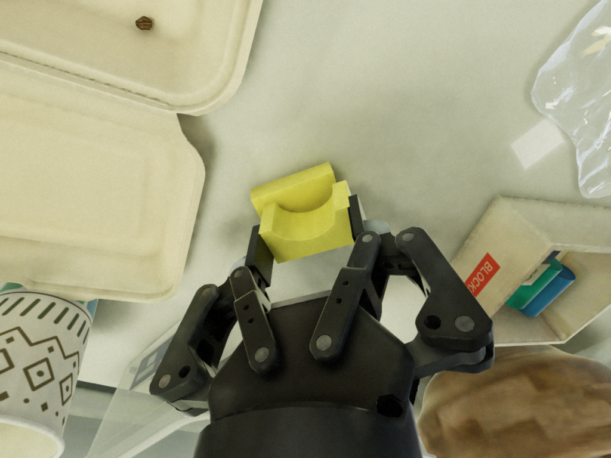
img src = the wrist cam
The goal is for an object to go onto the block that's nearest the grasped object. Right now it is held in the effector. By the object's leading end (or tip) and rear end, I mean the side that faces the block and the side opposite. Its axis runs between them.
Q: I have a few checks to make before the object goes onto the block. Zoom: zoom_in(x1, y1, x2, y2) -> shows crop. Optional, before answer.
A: zoom_in(200, 110, 420, 330)
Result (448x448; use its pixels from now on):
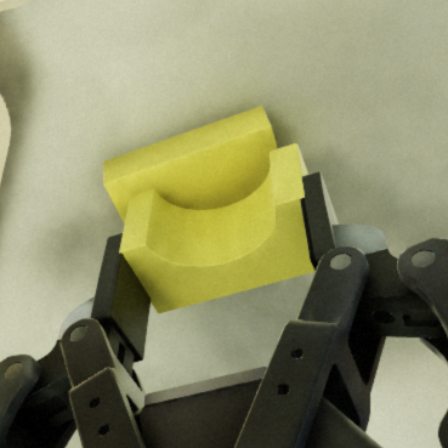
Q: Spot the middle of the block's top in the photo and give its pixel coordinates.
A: [199, 188]
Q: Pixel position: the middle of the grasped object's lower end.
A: [226, 203]
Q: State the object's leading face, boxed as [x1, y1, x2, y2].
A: [129, 141, 321, 256]
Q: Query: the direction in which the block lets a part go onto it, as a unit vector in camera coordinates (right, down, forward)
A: [-0.16, -0.63, 0.76]
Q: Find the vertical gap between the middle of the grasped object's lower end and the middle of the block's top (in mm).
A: 7
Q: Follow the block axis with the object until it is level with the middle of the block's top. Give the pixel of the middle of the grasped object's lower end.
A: [222, 191]
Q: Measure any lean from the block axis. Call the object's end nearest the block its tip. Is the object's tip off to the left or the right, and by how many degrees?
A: The right, 10°
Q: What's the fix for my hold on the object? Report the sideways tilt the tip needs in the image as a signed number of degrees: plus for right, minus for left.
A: -10°
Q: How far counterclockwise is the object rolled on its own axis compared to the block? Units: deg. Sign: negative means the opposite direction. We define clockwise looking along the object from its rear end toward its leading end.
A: 5
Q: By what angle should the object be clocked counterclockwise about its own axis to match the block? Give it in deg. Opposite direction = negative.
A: -5
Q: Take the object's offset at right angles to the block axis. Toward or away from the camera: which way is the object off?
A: Away from the camera
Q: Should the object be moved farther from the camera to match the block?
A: No
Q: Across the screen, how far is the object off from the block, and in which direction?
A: 7 mm to the right
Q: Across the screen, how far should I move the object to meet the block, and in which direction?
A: 7 mm to the left
